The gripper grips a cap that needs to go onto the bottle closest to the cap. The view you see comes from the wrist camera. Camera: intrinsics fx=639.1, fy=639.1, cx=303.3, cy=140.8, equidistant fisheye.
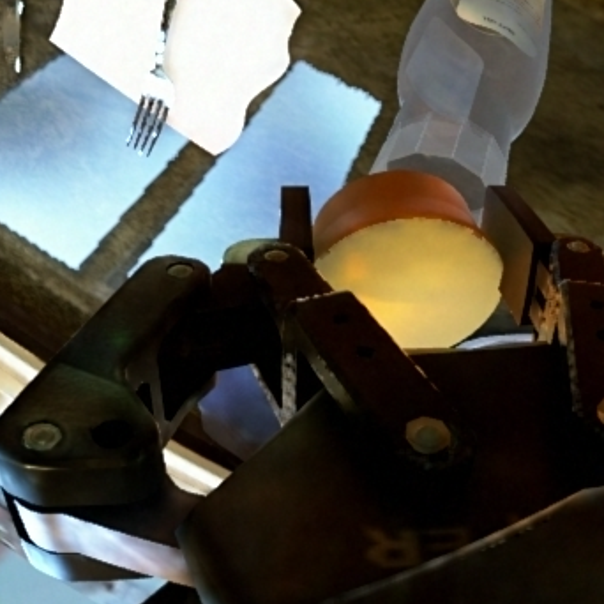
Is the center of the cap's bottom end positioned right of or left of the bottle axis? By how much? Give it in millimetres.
left, 7.4 mm
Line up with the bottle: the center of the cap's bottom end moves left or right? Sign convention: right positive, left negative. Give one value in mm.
7.4
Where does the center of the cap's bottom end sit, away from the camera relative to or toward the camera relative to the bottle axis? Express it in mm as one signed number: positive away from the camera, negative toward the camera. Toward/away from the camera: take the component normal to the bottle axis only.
2.6
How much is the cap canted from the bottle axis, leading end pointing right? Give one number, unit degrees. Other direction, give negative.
-22
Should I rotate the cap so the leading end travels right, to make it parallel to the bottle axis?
yes
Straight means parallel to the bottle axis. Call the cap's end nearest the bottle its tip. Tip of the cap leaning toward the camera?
No
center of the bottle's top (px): (430,207)
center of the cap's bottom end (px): (392,236)
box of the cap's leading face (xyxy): [311, 169, 471, 292]
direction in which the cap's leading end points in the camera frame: [-0.02, -0.53, 0.85]
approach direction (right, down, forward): [0.36, -0.54, 0.76]
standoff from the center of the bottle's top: 14.2 mm
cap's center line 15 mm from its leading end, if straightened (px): (377,273)
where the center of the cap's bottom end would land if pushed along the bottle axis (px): (404,204)
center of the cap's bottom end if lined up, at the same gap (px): (419,239)
